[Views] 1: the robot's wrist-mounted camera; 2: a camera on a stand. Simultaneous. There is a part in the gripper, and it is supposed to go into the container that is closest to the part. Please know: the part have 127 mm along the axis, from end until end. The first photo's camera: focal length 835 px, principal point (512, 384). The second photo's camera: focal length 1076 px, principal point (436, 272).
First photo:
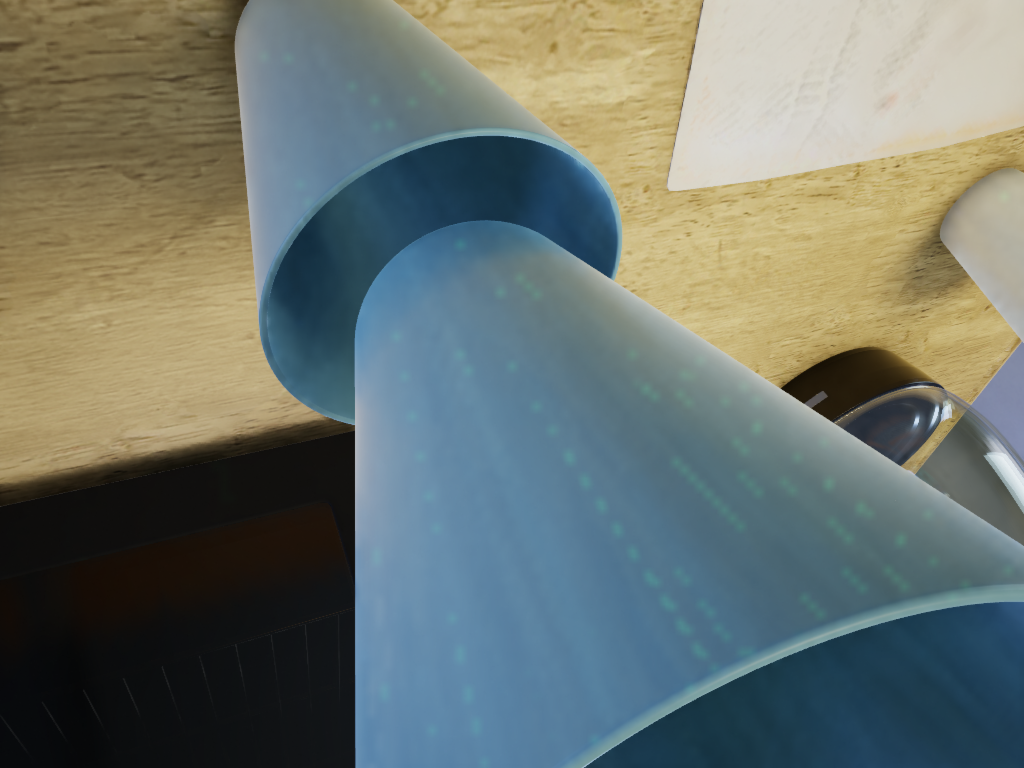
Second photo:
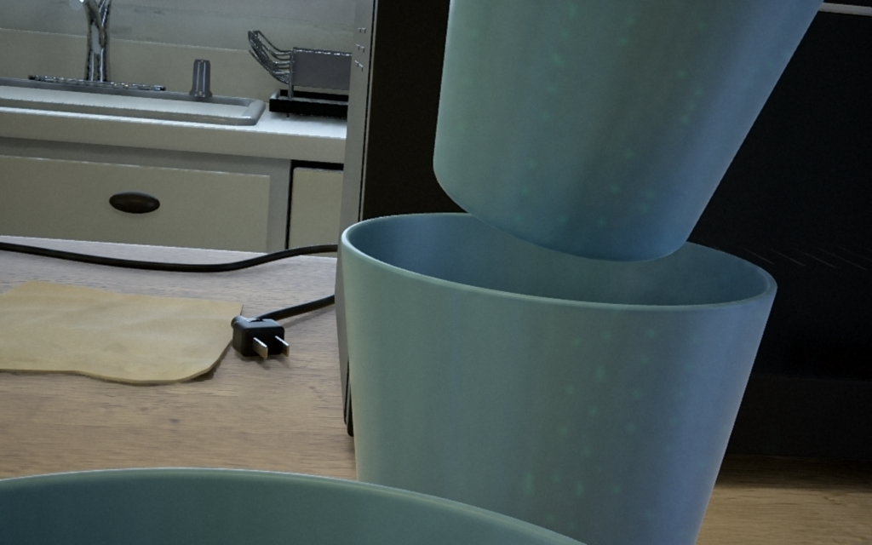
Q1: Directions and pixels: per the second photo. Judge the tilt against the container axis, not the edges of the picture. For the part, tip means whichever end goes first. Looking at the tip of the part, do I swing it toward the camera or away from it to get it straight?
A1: Toward
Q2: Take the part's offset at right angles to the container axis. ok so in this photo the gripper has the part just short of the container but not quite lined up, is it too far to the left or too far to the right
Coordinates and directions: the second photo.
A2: too far to the left
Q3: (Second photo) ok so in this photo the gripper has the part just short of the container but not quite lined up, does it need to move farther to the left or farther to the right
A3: farther to the right
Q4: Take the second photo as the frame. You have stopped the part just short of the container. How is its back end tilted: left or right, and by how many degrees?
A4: Right, 10°
